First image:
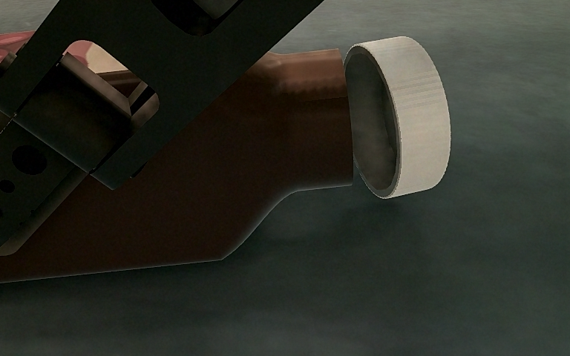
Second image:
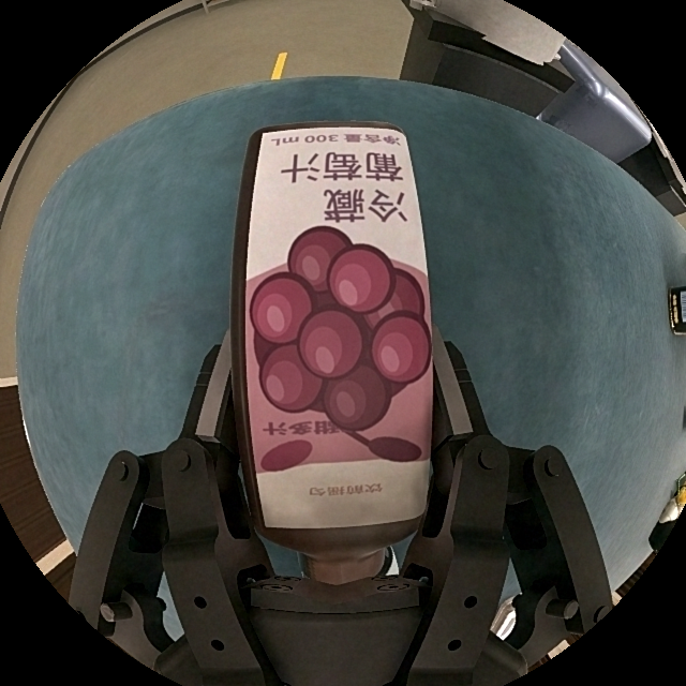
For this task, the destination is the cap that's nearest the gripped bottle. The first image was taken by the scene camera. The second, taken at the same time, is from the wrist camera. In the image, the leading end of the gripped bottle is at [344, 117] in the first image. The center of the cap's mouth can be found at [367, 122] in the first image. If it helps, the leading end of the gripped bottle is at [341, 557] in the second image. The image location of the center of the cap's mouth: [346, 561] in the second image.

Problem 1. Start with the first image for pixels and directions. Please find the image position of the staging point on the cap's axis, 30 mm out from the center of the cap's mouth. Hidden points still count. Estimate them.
[255, 144]

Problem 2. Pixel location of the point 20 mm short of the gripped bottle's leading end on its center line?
[265, 126]

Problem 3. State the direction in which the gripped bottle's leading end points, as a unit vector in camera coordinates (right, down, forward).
[0.99, -0.11, -0.02]

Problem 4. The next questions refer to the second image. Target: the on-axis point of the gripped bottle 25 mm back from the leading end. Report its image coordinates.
[338, 512]

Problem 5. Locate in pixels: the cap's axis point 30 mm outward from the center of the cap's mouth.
[325, 513]

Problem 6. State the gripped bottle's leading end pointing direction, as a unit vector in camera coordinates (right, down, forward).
[0.03, 1.00, -0.01]

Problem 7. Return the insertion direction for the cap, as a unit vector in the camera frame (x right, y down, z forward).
[0.27, 0.96, 0.02]

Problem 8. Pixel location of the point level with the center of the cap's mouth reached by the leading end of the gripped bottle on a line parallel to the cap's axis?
[345, 566]

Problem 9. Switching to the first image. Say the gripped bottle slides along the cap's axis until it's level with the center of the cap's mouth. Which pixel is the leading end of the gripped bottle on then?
[368, 112]

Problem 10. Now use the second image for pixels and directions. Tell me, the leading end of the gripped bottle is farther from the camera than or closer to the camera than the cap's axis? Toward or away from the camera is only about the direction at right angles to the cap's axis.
Closer

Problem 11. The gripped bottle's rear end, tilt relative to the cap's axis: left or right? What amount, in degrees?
14° right
